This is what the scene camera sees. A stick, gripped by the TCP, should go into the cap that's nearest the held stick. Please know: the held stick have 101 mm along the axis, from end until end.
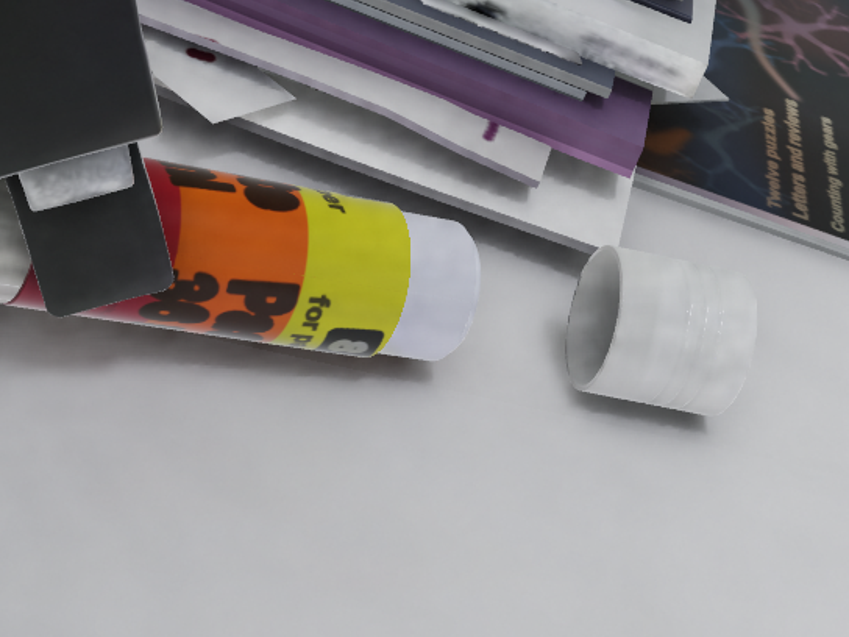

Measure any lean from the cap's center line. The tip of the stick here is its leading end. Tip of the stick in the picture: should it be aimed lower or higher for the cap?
lower
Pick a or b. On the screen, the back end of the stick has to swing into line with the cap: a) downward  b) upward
b
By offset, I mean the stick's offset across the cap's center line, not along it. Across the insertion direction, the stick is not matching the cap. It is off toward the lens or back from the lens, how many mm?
Toward the lens, 1.9 mm.
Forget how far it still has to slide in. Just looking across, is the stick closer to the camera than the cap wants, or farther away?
closer
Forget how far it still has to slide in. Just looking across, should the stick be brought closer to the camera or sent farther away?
farther away
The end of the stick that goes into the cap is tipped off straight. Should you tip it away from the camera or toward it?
toward
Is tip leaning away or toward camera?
away
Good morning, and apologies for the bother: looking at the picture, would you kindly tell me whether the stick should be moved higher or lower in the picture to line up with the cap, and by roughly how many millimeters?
Higher, by 0.6 mm
